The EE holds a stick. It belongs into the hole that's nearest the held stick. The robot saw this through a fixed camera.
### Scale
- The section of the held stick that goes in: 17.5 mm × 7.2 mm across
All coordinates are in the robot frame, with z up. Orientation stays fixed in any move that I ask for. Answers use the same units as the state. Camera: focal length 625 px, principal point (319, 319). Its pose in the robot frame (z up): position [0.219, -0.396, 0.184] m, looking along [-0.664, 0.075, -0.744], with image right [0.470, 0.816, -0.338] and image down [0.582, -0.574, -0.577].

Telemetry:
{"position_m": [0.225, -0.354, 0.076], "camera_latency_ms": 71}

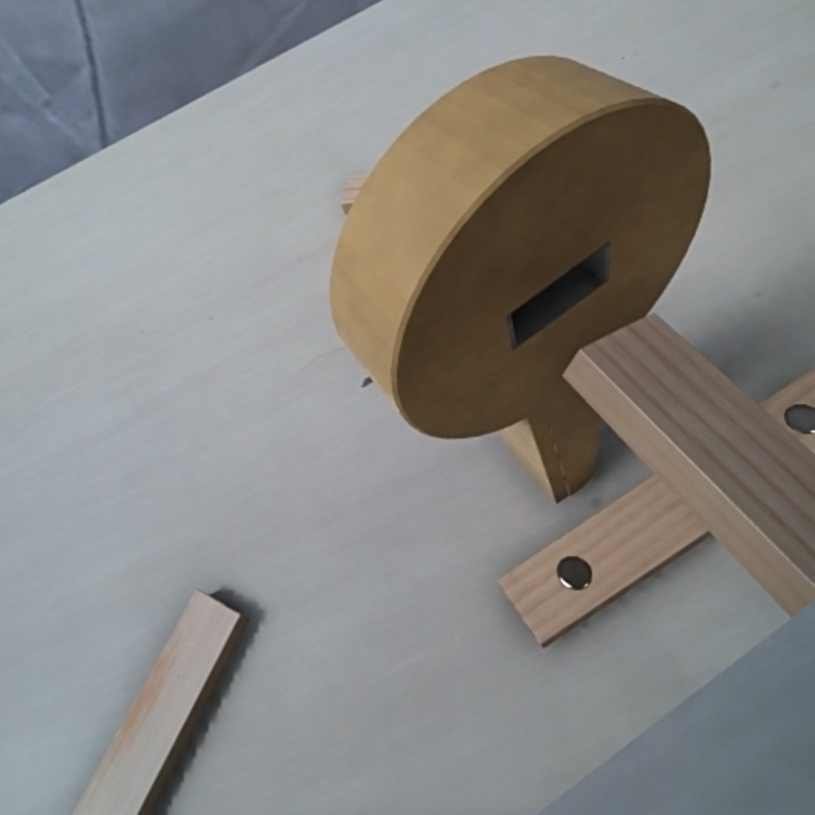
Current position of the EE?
[0.225, -0.354, 0.076]
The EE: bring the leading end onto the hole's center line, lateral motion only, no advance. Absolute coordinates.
[0.225, -0.354, 0.078]
